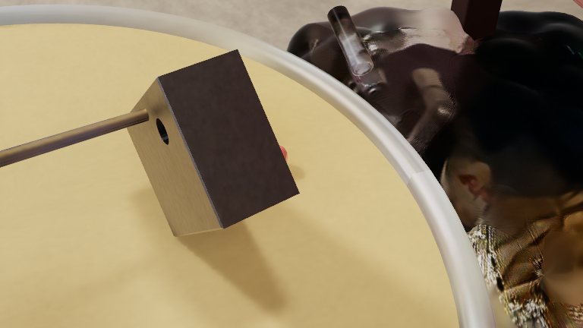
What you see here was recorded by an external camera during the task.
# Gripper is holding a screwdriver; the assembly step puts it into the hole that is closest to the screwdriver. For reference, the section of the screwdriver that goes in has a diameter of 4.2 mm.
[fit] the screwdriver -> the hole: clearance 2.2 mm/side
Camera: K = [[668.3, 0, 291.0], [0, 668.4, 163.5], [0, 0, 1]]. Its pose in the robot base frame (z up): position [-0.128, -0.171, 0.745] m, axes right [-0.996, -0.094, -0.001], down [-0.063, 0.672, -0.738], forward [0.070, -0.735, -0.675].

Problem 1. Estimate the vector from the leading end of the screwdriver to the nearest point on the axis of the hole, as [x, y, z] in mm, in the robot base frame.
[-4.7, 5.9, -2.3]

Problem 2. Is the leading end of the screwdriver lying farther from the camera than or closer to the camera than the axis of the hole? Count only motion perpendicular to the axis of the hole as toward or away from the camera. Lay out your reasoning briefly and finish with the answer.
Leading end at x=146, y=114, hole at x=162, y=131
Gap along the axis ≈ 1.5 mm
Pushed straight in, it lands at x=150, y=112
Its miss has a component of 3.7 px farther from the camera
Scale that way ≈ 0.84 px/mm
Offset = 3.7 / 0.84 = 4.4 mm
Final answer: Farther

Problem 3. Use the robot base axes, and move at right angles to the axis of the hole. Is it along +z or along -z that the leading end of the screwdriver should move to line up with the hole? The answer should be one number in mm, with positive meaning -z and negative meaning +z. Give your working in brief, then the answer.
Move down in the image ≈ 6.6 mm, along [-0.40, 0.50, -0.77]
Move farther from the camera ≈ -4.3 mm, along [0.48, -0.60, -0.64]
z: 6.6 × -0.77 + -4.3 × -0.64 = -2.3 mm
Final answer: 2.3

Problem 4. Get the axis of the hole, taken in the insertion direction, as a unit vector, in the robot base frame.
[-0.78, -0.63, 0.00]

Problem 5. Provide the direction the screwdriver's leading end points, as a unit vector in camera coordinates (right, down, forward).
[0.83, -0.32, 0.46]

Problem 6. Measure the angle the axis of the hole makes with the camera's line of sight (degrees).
75°
